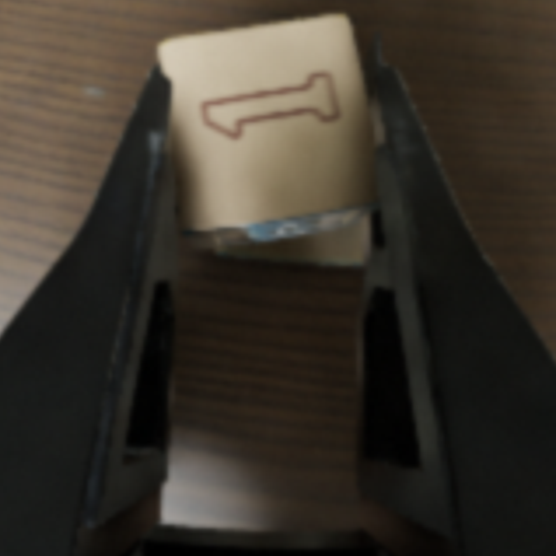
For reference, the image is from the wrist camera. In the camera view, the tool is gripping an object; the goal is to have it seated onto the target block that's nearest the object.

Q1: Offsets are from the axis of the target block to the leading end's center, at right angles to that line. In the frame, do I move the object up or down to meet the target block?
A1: down
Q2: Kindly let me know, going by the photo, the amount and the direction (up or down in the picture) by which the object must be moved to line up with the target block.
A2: Down, 4.6 mm
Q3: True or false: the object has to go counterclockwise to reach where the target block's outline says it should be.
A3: False.
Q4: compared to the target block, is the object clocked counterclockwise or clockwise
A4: counterclockwise
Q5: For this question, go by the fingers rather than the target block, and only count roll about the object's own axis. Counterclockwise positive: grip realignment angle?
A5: -10°
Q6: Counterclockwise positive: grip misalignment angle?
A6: +10°
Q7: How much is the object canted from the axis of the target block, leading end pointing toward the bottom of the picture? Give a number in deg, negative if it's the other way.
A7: 6
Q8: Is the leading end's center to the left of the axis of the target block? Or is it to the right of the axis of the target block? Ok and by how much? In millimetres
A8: 6.5 mm left
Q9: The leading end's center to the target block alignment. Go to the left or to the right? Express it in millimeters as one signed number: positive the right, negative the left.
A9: 6.5
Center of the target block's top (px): x=298, y=186
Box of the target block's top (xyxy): [217, 103, 375, 267]
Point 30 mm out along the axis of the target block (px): x=313, y=174
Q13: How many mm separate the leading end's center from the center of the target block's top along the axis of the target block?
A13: Hard to tell when looking along the axis: about 0 to 10 mm. A side view would settle it.
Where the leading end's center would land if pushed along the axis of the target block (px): x=264, y=163
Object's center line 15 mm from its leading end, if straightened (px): x=268, y=151
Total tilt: 6 deg
